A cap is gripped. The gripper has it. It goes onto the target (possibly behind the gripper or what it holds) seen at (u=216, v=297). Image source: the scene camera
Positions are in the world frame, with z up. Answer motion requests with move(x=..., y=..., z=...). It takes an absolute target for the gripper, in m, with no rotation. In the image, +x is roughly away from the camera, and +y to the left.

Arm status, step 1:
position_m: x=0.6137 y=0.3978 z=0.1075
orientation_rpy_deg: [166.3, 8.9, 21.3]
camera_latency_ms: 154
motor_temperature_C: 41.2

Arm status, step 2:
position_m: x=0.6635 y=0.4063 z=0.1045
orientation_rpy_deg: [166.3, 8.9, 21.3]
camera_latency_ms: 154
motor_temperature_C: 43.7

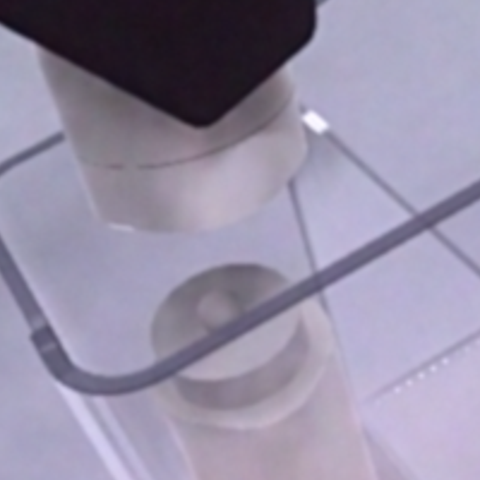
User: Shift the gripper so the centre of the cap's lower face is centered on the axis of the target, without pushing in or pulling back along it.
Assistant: move(x=0.6623, y=0.4092, z=0.1045)
